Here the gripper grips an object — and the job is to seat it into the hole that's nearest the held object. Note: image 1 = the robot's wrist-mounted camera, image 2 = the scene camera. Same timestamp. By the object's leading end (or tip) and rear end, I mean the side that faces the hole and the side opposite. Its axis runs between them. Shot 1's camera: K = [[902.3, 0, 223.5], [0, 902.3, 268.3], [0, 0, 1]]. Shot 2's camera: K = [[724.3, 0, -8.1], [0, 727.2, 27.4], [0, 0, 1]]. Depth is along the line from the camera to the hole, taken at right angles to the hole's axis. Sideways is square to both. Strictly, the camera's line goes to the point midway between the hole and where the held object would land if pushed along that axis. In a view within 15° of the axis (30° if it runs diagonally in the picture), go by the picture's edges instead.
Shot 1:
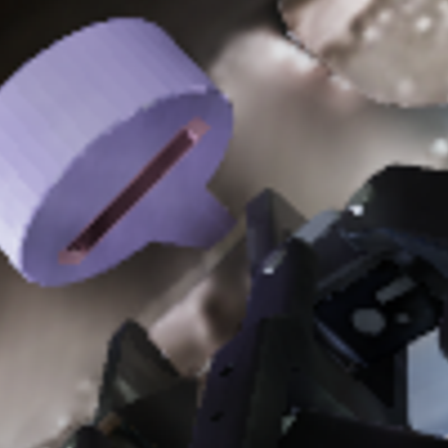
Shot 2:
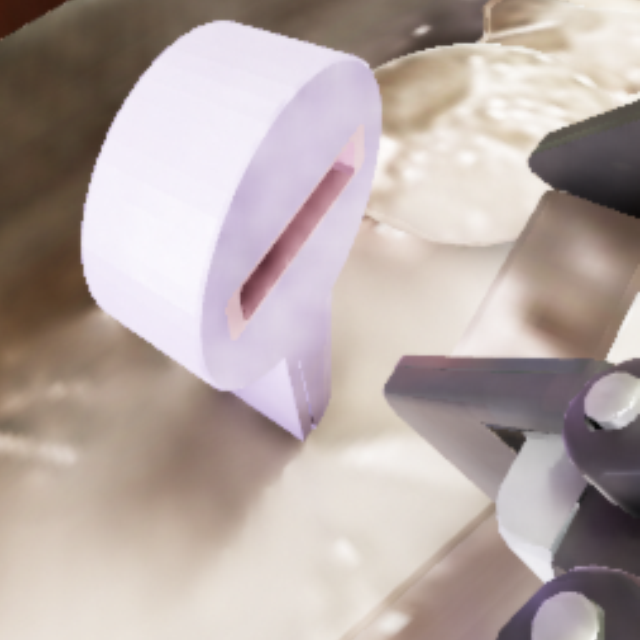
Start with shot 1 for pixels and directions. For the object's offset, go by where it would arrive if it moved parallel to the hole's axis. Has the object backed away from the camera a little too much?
No
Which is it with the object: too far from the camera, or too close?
Too close to the camera, 4 mm.
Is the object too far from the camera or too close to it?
Too close to the camera, by 4 mm.
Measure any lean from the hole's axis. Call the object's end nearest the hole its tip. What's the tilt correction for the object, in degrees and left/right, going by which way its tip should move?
2.2° left
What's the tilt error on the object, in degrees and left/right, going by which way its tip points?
2.2° right
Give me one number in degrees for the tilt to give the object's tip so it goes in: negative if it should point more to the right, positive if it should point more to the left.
+2.2°
